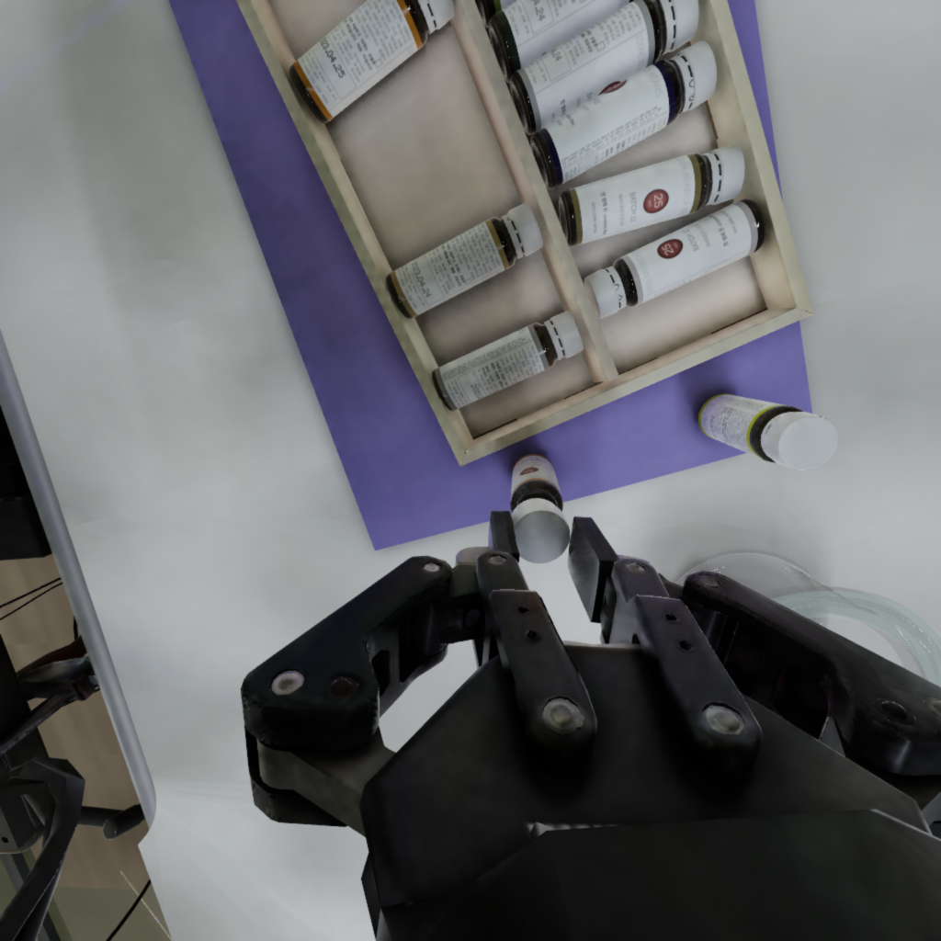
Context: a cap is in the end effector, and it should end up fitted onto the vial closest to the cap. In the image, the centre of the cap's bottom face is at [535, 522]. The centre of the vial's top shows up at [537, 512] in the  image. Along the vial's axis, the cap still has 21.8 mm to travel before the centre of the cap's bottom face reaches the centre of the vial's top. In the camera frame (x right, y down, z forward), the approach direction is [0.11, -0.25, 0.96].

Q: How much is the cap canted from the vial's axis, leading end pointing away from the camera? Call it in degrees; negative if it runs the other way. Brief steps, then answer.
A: If it were straight, the cap would be seen about 21° from end-on
It's seen about 24° from end-on
Its rear end leans 24 - 21 = 3° away from the camera, so its leading end points towards the camera
Answer: -3
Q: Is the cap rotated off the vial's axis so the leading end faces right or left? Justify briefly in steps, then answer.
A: Leading end at [535, 522]
10 mm back along its center line: [539, 533]
If it were straight, that would be at [536, 532]
The difference has a component of 2.7 px right
At about 2.75 px/mm, that's 2.7 / 2.75 = 1.0 mm
Its rear end leans asin(1.0 / 10) = 6° that way, so its leading end points left
Answer: left
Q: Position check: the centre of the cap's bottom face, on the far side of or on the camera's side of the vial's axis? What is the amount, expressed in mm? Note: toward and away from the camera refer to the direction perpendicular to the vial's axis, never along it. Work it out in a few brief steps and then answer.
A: Leading end at [535, 522], vial at [537, 512]
Gap along the axis ≈ 21.8 mm
Pushed straight on, it lands at [534, 504]
Its miss has a component of 8.3 px towards the camera
Scale that way ≈ 2.18 px/mm
Offset = 8.3 / 2.18 = 3.8 mm
Answer: camera's side, 3.8 mm
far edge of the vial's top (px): [539, 532]
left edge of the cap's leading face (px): [509, 526]
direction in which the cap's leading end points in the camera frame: [0.01, -0.28, 0.96]
